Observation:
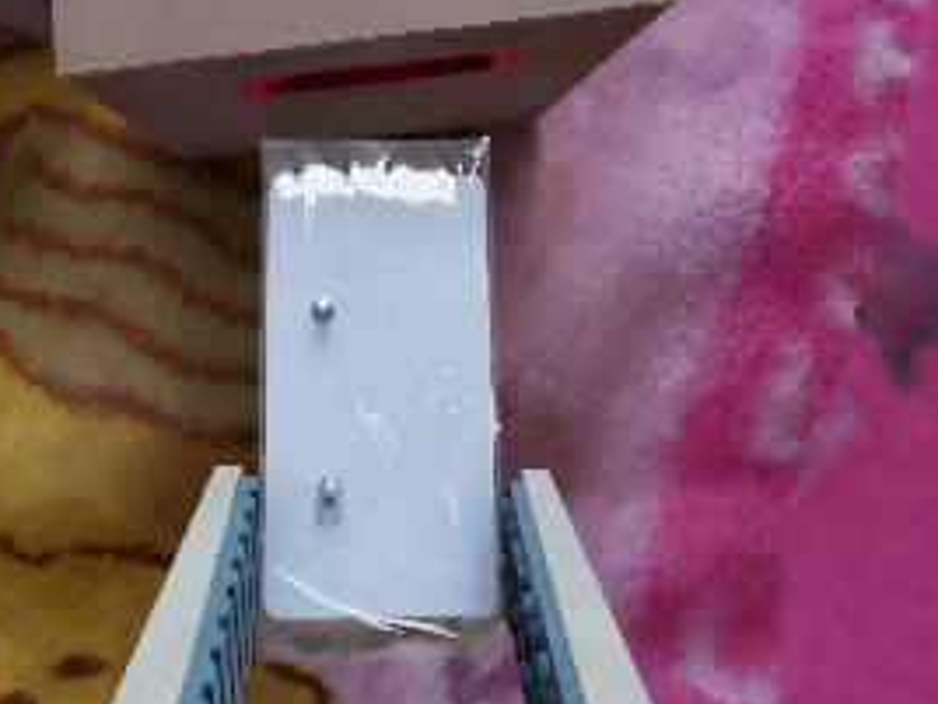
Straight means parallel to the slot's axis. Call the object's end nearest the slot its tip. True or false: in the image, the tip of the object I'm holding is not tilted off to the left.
True

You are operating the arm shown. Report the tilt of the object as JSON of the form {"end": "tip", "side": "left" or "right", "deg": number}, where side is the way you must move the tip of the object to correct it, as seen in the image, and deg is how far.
{"end": "tip", "side": "left", "deg": 7}

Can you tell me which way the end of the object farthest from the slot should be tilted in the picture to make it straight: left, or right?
Right

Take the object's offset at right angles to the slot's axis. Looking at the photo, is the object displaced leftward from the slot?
Yes

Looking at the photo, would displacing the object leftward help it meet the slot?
No
